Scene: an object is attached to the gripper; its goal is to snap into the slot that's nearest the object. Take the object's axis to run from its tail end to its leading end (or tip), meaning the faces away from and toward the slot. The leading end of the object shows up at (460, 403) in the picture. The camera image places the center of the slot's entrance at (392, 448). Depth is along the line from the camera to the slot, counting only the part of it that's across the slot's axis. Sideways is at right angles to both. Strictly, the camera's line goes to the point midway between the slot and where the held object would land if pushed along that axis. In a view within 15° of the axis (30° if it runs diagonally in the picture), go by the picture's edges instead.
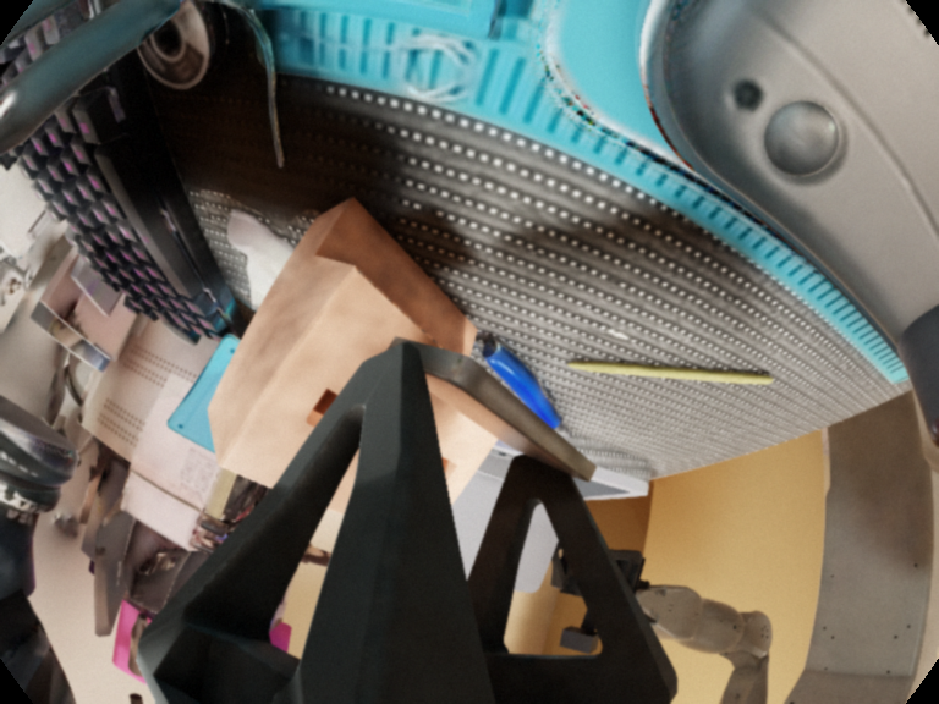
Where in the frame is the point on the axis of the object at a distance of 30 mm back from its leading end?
(548, 438)
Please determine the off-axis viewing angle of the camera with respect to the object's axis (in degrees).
41 degrees
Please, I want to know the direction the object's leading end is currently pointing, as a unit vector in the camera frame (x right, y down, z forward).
[-0.63, -0.15, 0.76]
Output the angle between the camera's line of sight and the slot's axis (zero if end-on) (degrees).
43 degrees
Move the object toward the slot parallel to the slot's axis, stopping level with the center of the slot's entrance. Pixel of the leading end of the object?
(422, 379)
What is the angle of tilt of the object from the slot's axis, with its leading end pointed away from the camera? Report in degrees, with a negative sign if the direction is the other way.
+7
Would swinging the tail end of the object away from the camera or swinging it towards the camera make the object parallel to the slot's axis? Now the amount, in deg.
away, 7 degrees
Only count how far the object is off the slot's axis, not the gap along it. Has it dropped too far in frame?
No
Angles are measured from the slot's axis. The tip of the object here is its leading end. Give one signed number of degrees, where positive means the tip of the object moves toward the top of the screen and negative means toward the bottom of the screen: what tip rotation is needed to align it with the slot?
5
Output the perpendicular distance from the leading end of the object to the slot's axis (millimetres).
23.2 mm
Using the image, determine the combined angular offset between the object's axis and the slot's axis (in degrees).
9 degrees
